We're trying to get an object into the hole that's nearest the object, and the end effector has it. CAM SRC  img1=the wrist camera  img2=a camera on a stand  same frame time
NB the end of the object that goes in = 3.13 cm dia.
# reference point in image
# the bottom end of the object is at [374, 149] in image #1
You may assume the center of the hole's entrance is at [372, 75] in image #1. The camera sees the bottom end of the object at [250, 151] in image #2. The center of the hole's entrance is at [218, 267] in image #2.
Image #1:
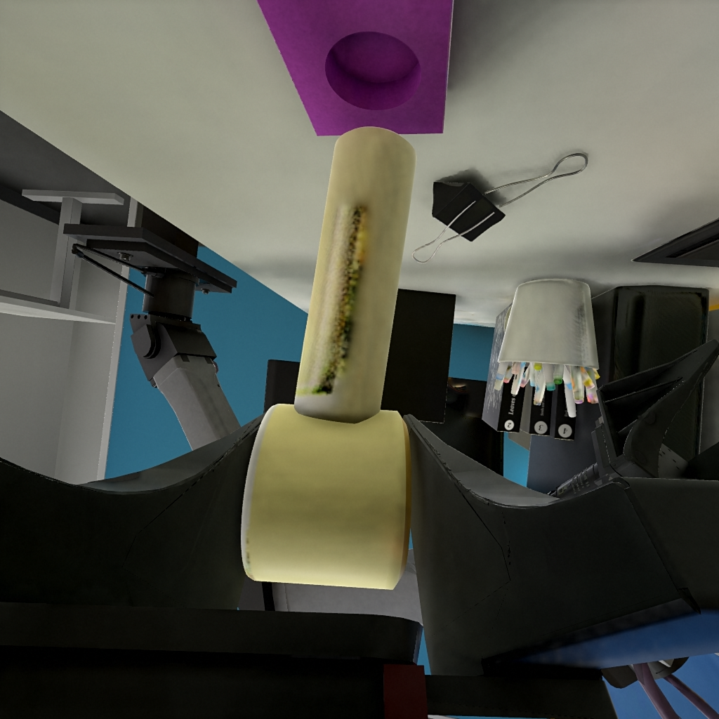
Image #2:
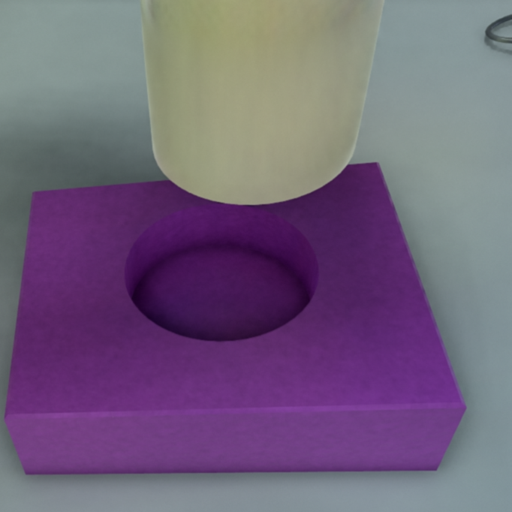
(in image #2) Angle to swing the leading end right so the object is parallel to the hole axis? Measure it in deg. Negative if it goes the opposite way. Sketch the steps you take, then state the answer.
Leading end at [250, 151]
10 mm back along its center line: [253, 98]
If it were straight, that would be at [252, 98]
The difference has a component of 0.1 px right
At about 6.88 px/mm, that's 0.1 / 6.88 = 0.0 mm
Its back end leans asin(0.0 / 10) = 0° that way
Final answer: 0
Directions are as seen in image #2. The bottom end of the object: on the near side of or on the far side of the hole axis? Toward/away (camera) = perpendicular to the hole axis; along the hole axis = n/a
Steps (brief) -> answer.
Image #2: leading end at [250, 151], hole at [218, 267]
Image #1: leading end at [374, 149], hole at [372, 75]
Let g be the gap along the axis, d the offset away from image #2's camera, and s the offset to the right in image #2
s ≈ 4.7 mm
In image #2 it looks 18.7 mm out along the axis: 0.69 g + 0.73 d - 0.02 s = 18.7
In image #1 it looks 3.4 mm across the axis (right is positive): 0.99 d + 0.11 s = 3.4
Solving: g = 24.2 mm, d = 2.9 mm
Final answer: Far side
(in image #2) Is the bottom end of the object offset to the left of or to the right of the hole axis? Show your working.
Leading end at [250, 151], hole at [218, 267]
Gap along the axis ≈ 24.4 mm
Pushed straight in, it lands at [244, 256]
Its miss has a component of 26.1 px right
Scale that way ≈ 5.56 px/mm
Offset = 26.1 / 5.56 = 4.7 mm
Final answer: Right
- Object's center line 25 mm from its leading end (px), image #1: [367, 215]
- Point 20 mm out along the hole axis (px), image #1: [367, 129]
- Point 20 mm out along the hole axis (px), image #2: [219, 184]
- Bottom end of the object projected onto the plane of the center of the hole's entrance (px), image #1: [380, 86]
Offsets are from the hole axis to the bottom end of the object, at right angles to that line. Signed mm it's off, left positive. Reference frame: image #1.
-3.3 mm
